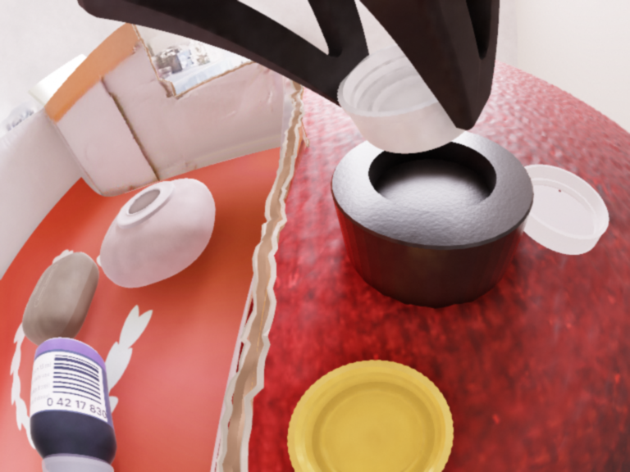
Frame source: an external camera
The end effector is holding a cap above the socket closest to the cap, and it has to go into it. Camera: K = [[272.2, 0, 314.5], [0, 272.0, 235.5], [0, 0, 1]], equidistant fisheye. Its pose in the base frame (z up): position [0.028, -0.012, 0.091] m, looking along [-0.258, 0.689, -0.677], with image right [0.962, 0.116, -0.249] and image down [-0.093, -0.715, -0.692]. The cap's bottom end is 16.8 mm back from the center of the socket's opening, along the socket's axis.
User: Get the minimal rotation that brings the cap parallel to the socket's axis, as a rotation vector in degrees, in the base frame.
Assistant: [-15, 16, 0]
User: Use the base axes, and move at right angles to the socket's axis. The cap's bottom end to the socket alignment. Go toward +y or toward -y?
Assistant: -y
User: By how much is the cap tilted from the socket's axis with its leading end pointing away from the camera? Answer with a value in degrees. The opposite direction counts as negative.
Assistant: 18
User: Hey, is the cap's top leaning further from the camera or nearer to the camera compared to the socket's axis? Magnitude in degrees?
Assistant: Nearer, 18°
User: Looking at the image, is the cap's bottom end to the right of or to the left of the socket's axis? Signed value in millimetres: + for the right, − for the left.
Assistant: -3.5
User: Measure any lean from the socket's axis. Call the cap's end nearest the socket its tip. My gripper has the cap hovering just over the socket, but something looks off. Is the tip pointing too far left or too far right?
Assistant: Too far right.
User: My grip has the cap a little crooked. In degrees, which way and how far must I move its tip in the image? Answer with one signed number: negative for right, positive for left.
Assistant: 12°
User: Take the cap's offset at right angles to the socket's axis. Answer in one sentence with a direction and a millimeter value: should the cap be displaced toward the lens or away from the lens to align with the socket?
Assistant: It should be displaced 2.6 mm toward the lens.
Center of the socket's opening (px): (432, 168)
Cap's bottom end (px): (417, 111)
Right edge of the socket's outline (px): (495, 171)
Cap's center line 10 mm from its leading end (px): (406, 82)
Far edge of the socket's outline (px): (430, 139)
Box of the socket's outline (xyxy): [368, 139, 496, 211]
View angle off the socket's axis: 58°
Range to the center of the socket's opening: 8.3 cm
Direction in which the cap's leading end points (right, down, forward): [0.52, 0.44, 0.73]
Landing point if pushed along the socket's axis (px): (420, 163)
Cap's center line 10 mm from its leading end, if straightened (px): (414, 76)
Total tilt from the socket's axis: 22°
